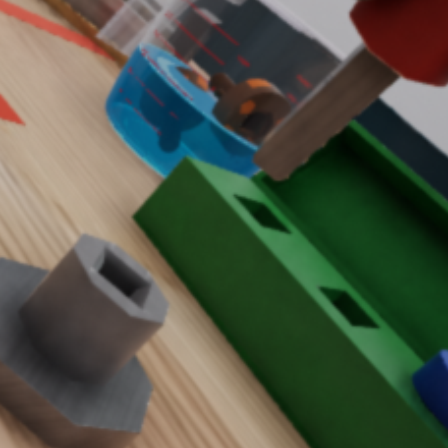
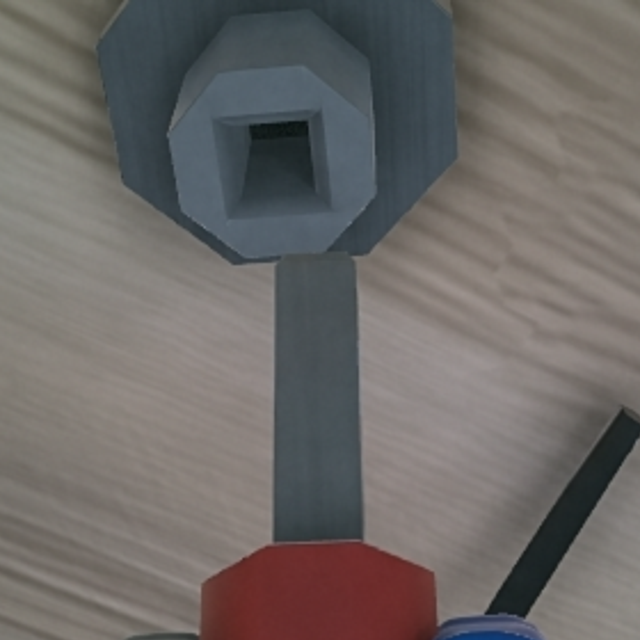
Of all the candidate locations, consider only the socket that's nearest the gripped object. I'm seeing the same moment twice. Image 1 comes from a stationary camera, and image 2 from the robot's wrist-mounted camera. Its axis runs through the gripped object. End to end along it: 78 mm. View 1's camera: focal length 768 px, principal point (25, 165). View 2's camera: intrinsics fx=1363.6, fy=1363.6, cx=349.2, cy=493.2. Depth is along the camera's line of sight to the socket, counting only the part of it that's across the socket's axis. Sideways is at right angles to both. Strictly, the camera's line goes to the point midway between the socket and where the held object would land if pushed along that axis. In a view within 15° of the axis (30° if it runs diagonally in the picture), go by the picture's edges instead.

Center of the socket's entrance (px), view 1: (122, 276)
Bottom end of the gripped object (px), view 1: (267, 164)
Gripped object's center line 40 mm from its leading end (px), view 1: (423, 18)
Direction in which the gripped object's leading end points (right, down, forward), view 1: [-0.40, 0.59, 0.70]
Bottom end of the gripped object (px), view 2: (317, 270)
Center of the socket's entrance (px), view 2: (273, 166)
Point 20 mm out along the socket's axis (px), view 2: (263, 241)
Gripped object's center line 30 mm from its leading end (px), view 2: (320, 546)
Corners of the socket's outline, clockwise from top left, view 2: (216, 121), (317, 113), (327, 208), (230, 215)
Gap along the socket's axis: 36 mm
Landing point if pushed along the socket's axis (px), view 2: (325, 126)
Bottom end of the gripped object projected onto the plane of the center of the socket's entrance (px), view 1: (150, 289)
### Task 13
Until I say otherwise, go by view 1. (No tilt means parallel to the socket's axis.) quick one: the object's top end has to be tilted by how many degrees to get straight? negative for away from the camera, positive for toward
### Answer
-23°
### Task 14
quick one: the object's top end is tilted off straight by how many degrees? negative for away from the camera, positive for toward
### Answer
+23°
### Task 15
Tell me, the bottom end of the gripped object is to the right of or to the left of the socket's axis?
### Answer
Right
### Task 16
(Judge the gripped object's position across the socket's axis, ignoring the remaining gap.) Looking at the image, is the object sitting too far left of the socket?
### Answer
No
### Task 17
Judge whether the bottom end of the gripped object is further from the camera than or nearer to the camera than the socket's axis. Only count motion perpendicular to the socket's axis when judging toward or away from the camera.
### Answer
Further
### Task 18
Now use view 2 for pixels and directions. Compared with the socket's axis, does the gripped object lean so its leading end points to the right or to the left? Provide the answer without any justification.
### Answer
Left
